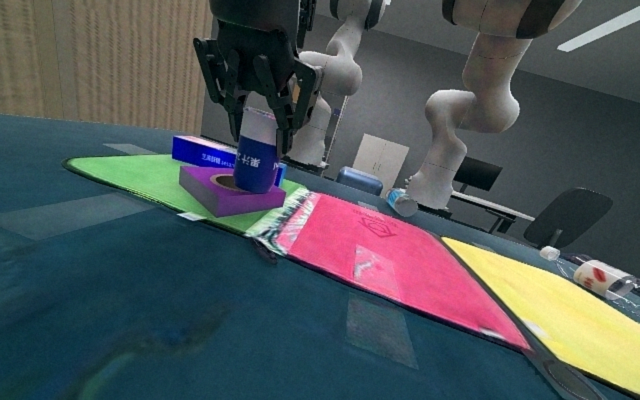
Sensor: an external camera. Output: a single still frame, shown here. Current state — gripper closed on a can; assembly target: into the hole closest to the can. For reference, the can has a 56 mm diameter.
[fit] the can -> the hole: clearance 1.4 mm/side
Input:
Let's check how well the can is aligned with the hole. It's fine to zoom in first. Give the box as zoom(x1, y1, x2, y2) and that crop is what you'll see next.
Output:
zoom(180, 110, 320, 250)
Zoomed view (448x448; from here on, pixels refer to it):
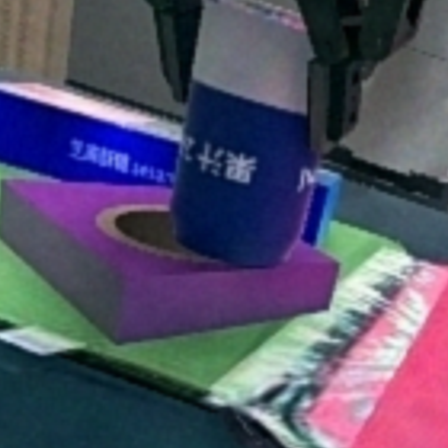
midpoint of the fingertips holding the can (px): x=260, y=113
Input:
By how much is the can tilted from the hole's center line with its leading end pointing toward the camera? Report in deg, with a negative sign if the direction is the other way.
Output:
0.4
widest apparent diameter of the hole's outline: 142 px
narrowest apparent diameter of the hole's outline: 41 px
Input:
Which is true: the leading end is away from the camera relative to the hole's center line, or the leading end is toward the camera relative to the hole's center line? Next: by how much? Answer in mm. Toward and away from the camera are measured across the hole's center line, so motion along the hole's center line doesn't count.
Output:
Can't tell exactly from this view: somewhere between 26.0 mm toward and 7.0 mm toward. A closer look or another angle would help.
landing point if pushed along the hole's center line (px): x=232, y=249
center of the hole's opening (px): x=187, y=232
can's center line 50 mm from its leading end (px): x=256, y=134
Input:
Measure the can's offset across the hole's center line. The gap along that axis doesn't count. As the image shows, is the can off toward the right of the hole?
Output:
Yes
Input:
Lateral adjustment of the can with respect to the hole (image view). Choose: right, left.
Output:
Left
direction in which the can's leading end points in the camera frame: [-0.29, 0.91, 0.29]
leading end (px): x=233, y=245
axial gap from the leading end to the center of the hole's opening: 2.3 mm
